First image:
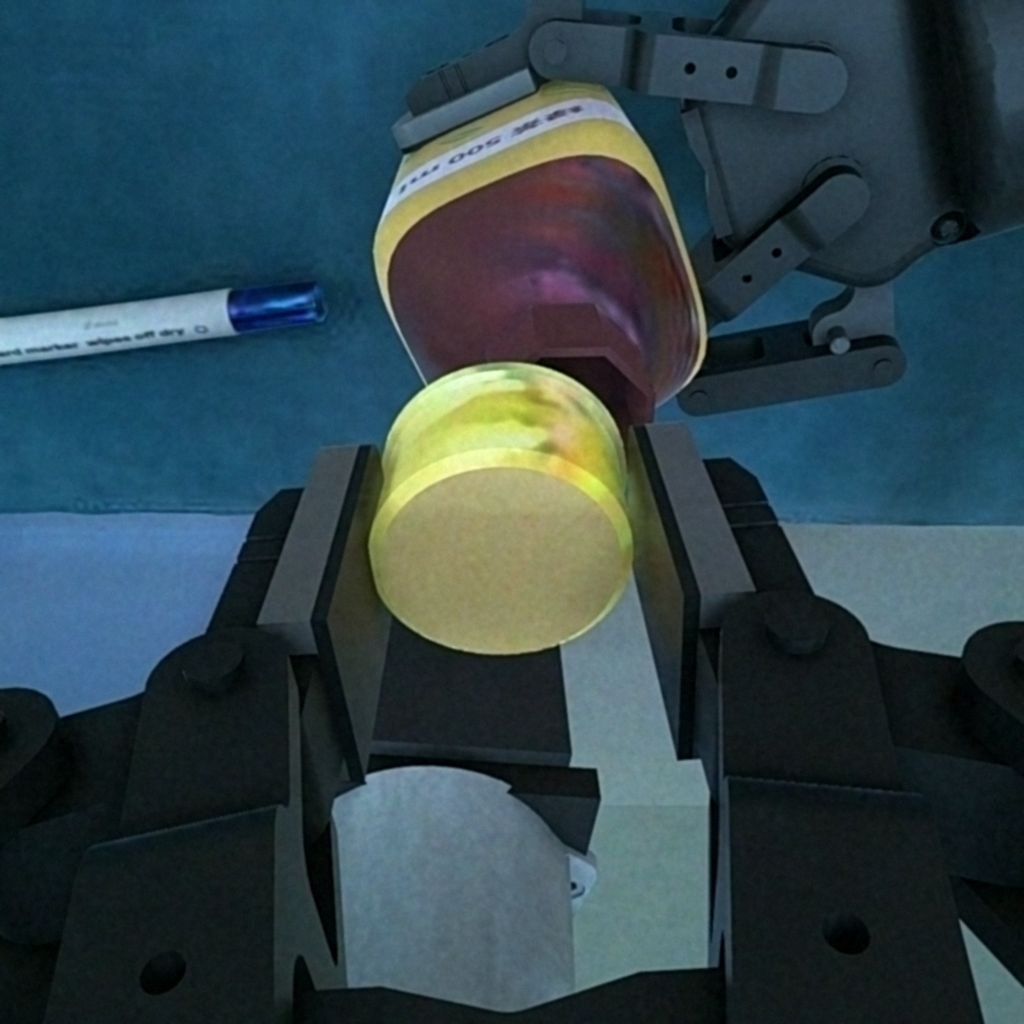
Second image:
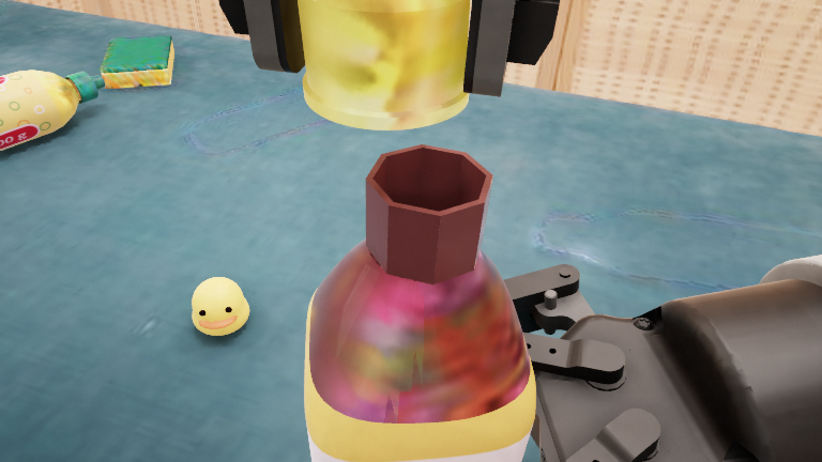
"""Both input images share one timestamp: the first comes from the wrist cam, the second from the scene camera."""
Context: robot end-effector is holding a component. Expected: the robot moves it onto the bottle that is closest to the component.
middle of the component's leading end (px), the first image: (504, 469)
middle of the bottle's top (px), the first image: (571, 426)
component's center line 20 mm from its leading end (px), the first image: (505, 554)
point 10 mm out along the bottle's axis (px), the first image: (577, 457)
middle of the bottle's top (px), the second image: (430, 176)
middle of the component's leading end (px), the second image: (386, 94)
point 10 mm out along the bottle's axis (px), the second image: (433, 135)
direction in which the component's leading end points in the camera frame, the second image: [-0.02, 0.78, 0.63]
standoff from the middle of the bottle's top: 16.5 mm
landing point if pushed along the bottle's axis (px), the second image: (385, 163)
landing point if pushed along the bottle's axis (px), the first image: (501, 417)
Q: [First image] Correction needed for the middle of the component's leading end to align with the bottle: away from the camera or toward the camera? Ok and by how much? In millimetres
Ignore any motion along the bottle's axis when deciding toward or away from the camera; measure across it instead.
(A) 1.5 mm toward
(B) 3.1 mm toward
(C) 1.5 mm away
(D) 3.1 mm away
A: D
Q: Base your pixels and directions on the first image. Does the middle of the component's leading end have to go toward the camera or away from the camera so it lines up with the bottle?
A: away
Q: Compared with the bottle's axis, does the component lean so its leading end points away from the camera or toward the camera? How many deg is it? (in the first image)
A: toward, 1°
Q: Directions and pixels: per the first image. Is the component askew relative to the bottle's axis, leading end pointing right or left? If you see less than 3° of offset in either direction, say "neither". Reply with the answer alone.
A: neither
